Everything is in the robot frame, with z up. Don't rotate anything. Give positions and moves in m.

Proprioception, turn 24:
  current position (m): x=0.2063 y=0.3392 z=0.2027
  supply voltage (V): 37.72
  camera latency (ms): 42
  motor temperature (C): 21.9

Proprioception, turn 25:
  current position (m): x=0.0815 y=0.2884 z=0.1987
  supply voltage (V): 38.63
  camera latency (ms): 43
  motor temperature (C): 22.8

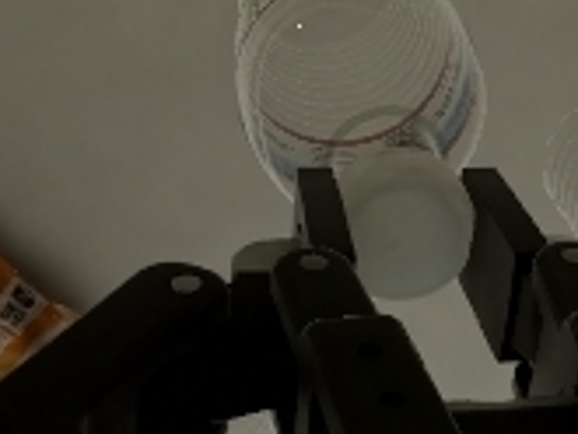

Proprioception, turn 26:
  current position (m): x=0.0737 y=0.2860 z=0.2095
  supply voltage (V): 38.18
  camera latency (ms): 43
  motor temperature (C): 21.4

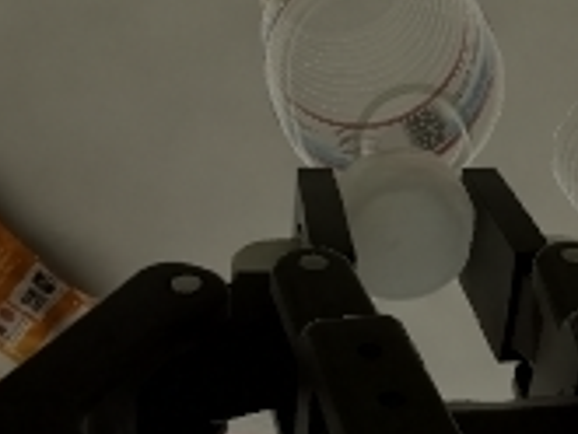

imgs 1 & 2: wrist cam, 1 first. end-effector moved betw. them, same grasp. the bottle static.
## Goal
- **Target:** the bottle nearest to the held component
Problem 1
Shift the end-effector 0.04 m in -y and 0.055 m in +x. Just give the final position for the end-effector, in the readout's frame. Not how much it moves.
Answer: x=0.1287 y=0.2460 z=0.2095
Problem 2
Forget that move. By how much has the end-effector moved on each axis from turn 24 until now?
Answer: x=-0.1326 y=-0.0532 z=0.0068
